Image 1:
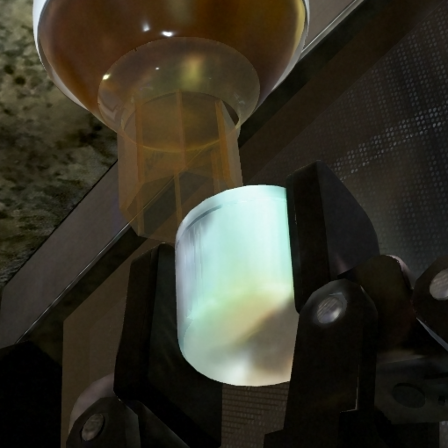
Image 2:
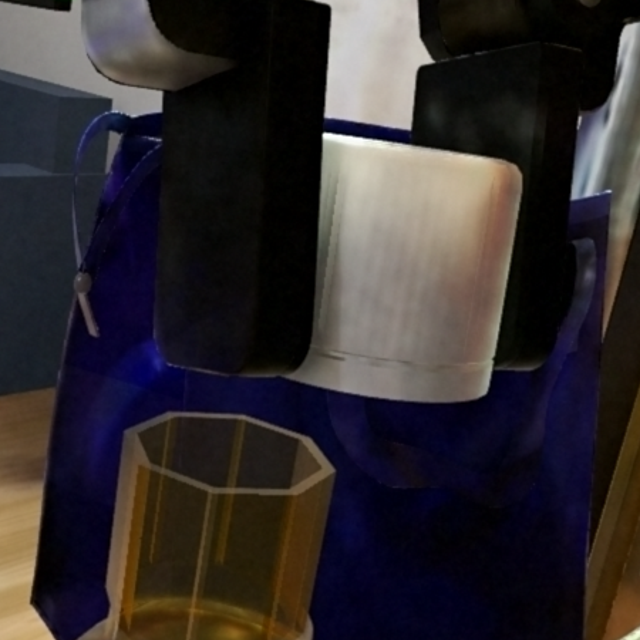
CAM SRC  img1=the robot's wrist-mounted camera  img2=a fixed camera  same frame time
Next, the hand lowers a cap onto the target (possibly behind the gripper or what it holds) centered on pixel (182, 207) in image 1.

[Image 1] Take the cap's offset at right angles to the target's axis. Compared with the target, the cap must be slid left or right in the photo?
Left
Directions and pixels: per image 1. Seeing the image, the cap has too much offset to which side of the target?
The right
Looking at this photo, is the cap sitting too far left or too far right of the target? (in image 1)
It's sitting too far right.
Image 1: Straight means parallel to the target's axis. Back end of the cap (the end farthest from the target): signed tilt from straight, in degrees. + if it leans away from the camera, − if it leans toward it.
-5°
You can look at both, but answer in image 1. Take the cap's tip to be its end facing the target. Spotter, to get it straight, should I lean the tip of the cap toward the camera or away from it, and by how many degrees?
Toward the camera, 5°
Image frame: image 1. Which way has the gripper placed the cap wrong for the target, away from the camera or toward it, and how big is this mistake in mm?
Toward the camera, 3 mm.
